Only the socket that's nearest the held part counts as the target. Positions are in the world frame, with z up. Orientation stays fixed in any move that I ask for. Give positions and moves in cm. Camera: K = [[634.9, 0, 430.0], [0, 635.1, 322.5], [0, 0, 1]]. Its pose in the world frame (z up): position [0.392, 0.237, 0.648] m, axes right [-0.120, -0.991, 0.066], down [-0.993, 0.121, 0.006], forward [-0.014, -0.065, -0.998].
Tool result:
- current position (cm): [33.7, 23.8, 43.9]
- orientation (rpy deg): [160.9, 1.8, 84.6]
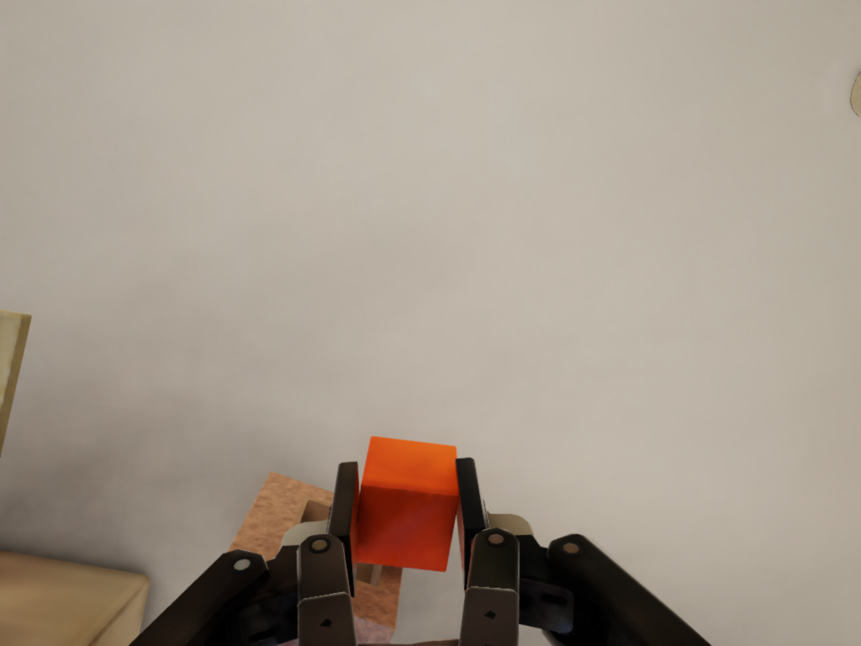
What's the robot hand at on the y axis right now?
23.8 cm
